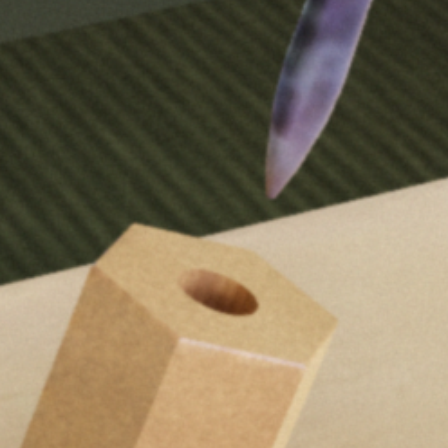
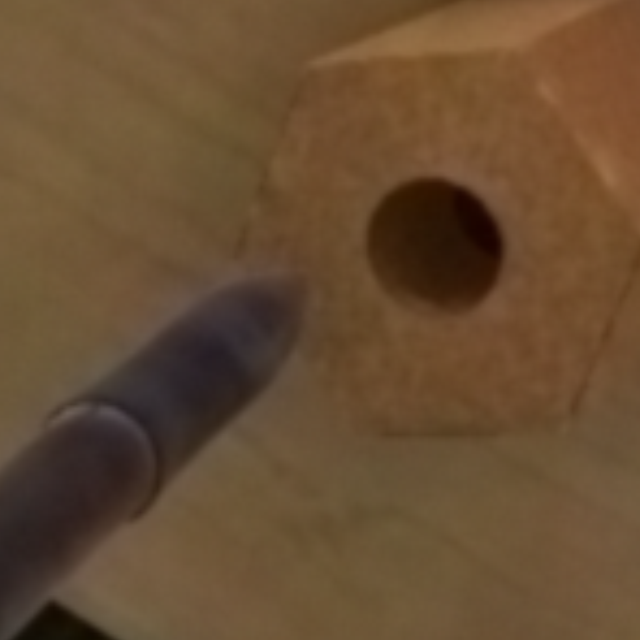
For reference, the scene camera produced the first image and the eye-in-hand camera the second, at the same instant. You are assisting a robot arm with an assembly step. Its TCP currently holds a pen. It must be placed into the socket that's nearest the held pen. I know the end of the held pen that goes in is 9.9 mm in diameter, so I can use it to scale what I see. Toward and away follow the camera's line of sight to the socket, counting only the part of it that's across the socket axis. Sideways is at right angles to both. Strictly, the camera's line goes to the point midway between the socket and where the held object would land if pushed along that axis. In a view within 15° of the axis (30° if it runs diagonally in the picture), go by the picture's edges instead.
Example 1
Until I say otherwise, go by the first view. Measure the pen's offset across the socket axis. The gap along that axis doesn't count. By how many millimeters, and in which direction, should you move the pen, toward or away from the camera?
6 mm toward the camera
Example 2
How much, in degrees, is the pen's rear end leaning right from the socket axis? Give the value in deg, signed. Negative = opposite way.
-2.7
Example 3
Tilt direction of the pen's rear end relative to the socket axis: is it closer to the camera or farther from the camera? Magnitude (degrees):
closer, 6.6 degrees
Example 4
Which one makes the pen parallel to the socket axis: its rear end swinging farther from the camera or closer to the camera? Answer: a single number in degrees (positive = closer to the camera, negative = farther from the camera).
-6.6
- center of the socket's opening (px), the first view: (217, 292)
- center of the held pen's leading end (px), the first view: (270, 196)
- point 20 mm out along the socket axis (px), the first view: (262, 182)
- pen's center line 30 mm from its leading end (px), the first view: (328, 32)
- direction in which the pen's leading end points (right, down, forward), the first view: [-0.28, 0.83, 0.48]
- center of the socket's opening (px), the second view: (433, 248)
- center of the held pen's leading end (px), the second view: (301, 279)
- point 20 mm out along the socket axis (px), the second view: (349, 300)
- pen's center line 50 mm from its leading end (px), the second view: (99, 460)
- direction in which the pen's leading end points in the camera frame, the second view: [0.28, -0.23, 0.93]
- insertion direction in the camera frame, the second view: [0.40, -0.20, 0.89]
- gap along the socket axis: 16 mm
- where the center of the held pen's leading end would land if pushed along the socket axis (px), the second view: (369, 240)
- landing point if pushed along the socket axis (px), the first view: (235, 281)
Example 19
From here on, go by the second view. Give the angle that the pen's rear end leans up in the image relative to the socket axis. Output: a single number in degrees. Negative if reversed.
-4.7
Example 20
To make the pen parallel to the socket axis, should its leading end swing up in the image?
no
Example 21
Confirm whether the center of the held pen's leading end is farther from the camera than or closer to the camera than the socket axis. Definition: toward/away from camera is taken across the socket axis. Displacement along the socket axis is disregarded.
farther
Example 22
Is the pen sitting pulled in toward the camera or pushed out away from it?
Pushed out away from the camera, 5 mm.
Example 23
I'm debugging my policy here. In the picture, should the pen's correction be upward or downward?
Downward
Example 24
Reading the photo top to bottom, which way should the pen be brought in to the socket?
Toward the bottom
